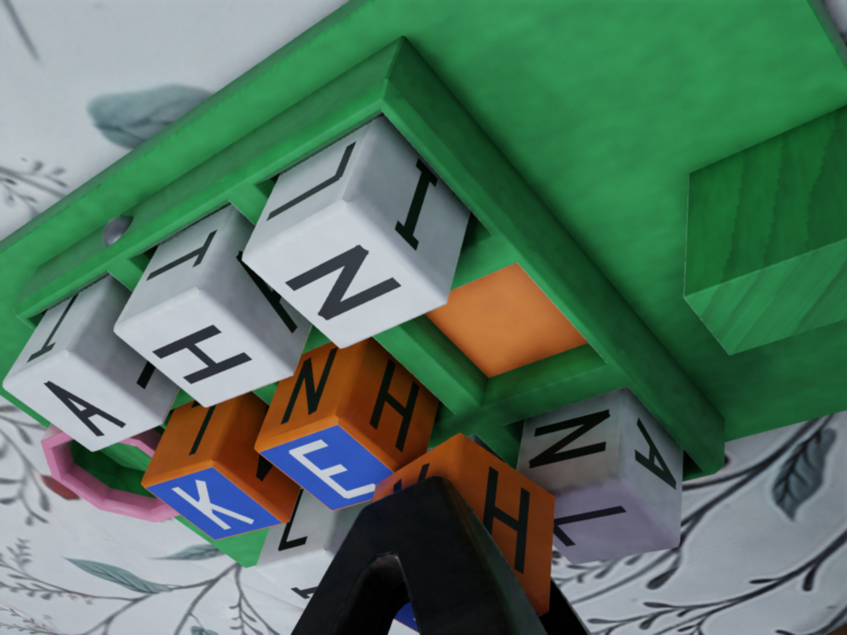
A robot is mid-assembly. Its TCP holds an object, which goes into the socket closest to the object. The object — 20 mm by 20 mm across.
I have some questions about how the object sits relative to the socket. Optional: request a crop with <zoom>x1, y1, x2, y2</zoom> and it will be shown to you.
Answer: <zoom>310, 200, 730, 620</zoom>
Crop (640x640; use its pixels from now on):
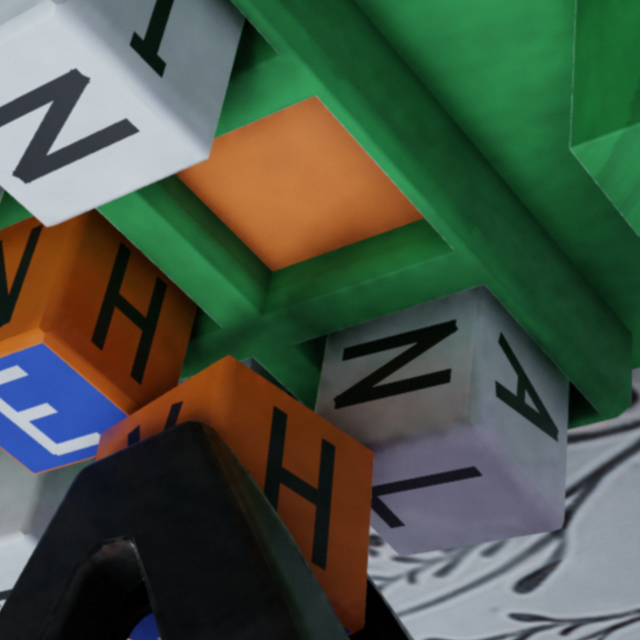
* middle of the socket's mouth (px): [287, 215]
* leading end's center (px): [236, 438]
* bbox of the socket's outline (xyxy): [125, 98, 451, 314]
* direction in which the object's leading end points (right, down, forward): [0.14, -0.69, 0.71]
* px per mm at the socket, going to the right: 10.1
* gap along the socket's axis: 17.7 mm
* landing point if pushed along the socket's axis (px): [265, 300]

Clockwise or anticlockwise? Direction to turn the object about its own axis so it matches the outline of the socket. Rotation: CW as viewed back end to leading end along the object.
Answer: clockwise

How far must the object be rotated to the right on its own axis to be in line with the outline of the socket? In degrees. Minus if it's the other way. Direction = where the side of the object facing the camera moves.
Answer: 11

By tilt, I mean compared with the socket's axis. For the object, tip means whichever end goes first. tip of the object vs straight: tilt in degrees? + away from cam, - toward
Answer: +4°

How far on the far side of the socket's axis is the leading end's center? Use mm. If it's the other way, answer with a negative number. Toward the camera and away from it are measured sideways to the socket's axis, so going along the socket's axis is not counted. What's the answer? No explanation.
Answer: 14.1

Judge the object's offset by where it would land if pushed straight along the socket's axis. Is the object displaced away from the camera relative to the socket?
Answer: Yes

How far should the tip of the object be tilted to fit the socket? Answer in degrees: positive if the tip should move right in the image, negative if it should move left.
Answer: +3°
